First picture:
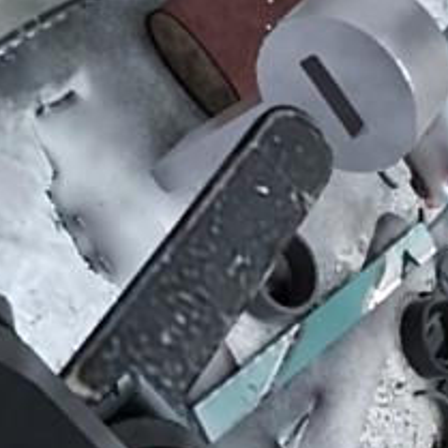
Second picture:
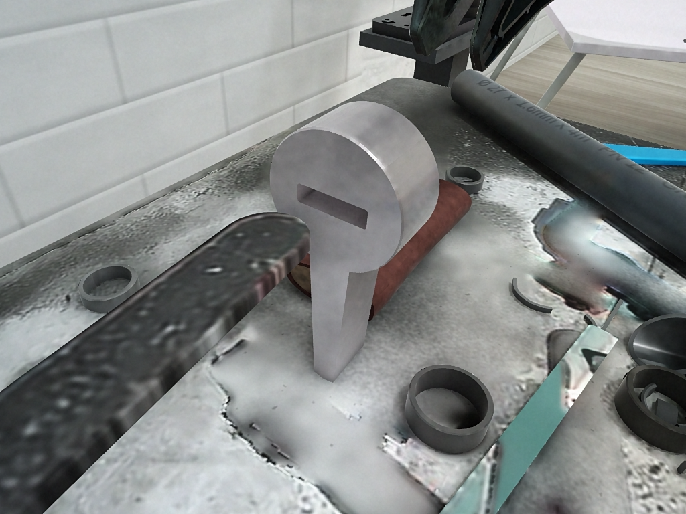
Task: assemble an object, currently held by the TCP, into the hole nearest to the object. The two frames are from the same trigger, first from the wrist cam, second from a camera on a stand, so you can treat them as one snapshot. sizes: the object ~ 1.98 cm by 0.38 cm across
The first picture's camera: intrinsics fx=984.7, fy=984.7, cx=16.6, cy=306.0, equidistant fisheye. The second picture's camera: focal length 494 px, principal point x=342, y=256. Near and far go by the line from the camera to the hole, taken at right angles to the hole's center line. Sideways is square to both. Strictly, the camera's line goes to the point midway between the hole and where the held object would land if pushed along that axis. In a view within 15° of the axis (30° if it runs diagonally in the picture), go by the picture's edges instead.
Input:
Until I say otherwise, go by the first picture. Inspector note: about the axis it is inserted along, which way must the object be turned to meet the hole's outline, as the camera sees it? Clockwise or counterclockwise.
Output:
clockwise
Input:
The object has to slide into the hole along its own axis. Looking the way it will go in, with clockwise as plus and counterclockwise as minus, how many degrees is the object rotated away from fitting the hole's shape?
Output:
-6°
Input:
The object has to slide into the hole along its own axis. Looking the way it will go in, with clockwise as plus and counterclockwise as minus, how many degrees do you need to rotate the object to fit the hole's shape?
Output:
+6°
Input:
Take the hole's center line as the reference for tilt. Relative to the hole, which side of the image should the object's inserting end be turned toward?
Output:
Right
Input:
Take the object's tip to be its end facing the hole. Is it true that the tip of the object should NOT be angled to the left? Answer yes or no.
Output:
yes
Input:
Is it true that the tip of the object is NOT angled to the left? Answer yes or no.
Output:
no
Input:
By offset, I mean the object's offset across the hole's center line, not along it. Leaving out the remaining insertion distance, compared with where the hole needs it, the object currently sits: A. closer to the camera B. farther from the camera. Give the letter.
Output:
A
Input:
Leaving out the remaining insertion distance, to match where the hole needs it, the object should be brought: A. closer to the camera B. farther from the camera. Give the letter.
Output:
B
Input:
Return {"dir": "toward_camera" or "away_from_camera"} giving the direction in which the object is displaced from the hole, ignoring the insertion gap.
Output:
{"dir": "toward_camera"}
